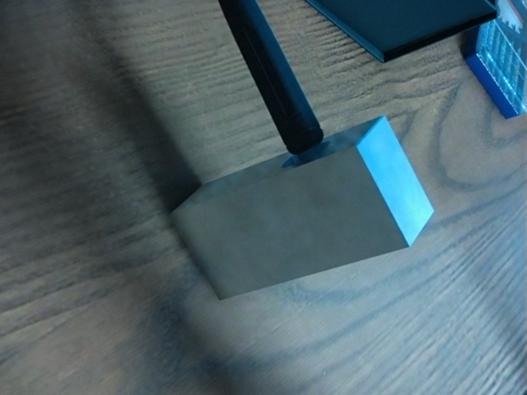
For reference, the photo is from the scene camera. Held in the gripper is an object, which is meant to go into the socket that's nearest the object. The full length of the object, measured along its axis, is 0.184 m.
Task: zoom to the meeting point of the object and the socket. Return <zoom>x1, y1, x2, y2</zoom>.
<zoom>200, 20, 380, 200</zoom>
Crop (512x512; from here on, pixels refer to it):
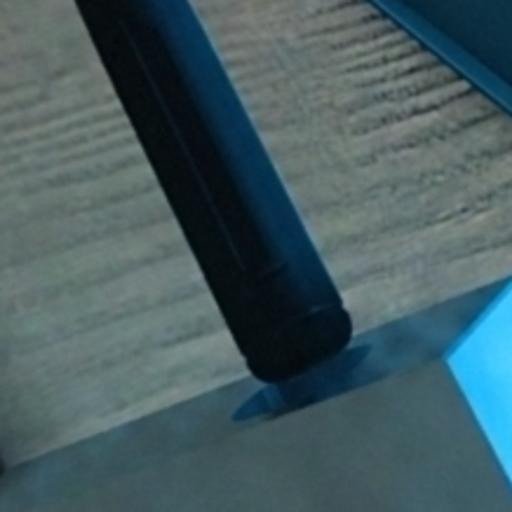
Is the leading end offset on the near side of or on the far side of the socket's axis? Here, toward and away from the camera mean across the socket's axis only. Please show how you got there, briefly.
Leading end at [312, 369], socket at [301, 383]
Gap along the axis ≈ 2.1 mm
Pushed straight in, it lands at [319, 382]
Its miss has a component of 8.0 px to the near side
Scale that way ≈ 1.45 px/mm
Offset = 8.0 / 1.45 = 5.5 mm
Answer: near side
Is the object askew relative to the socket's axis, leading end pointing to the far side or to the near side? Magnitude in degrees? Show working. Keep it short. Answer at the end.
If it were straight, the object would be seen about 78° from end-on
It's seen about 99° from end-on
Its back end leans 99 - 78 = 21° to the far side, so its leading end points to the near side
Answer: near side, 21 deg
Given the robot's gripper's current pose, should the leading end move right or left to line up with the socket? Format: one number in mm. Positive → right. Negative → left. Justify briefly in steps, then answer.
Leading end at [312, 369], socket at [301, 383]
Gap along the axis ≈ 2.1 mm
Pushed straight in, it lands at [319, 382]
Its miss has a component of 16.1 px right
Scale that way ≈ 7.08 px/mm
Offset = 16.1 / 7.08 = 2.3 mm
Answer: -2.3
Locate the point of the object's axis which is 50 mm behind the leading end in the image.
[158, 60]
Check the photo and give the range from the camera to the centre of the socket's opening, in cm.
39.9 cm
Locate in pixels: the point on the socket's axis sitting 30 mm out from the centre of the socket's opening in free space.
[201, 199]
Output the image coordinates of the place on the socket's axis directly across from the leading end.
[294, 370]
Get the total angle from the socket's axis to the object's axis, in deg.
21 deg
